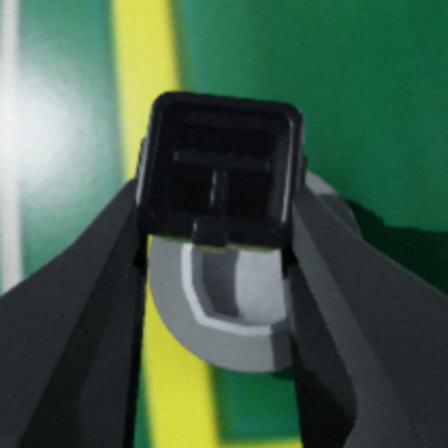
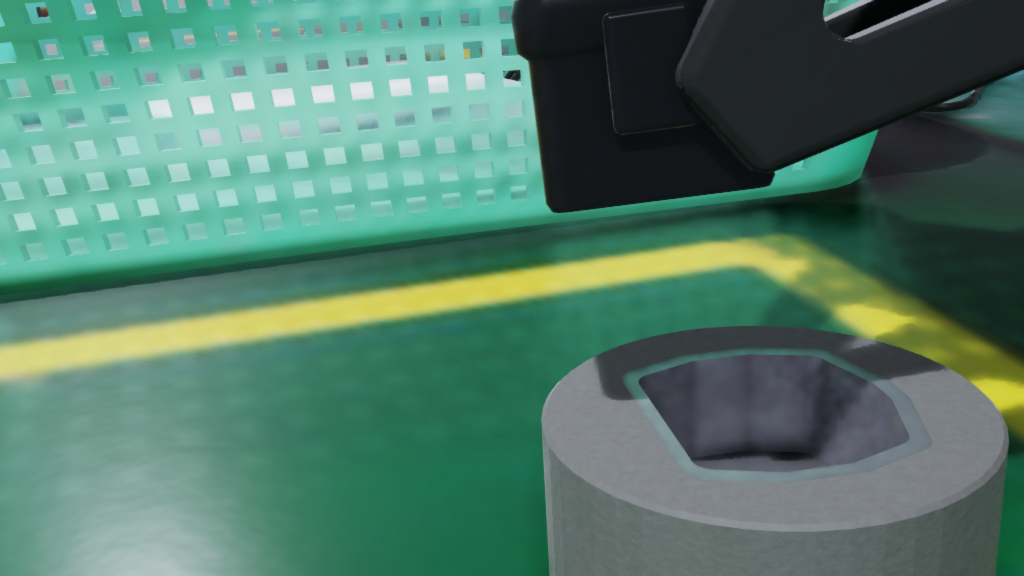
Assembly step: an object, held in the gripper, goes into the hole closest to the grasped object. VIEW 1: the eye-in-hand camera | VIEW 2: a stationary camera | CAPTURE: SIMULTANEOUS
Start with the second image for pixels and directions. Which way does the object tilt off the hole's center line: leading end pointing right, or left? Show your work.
Leading end at [649, 185]
20 mm back along its center line: [632, 20]
If it were straight, that would be at [647, 20]
The difference has a component of 15.7 px left
At about 8.48 px/mm, that's 15.7 / 8.48 = 1.9 mm
Its tail end leans asin(1.9 / 20) = 5° that way, so its leading end points right
Answer: right
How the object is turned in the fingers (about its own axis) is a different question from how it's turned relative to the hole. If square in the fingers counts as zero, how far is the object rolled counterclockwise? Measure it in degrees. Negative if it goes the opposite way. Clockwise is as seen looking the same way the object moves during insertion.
-9
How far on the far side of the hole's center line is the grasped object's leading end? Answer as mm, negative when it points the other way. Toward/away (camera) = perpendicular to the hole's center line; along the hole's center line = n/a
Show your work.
Leading end at [649, 185], hole at [764, 406]
Gap along the axis ≈ 33.4 mm
Pushed straight in, it lands at [653, 429]
Its miss has a component of 25.6 px toward the camera
Scale that way ≈ 3.29 px/mm
Offset = 25.6 / 3.29 = 7.8 mm
Answer: -7.8
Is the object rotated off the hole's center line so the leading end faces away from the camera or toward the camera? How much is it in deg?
6 deg toward
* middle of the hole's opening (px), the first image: [254, 265]
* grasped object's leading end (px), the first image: [223, 191]
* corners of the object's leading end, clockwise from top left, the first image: [172, 129], [289, 142], [278, 254], [154, 239]
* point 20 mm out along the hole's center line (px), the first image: [245, 264]
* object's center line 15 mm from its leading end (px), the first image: [221, 175]
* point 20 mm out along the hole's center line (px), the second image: [767, 268]
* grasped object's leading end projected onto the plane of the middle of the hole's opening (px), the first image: [242, 207]
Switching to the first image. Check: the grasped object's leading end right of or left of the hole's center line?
left
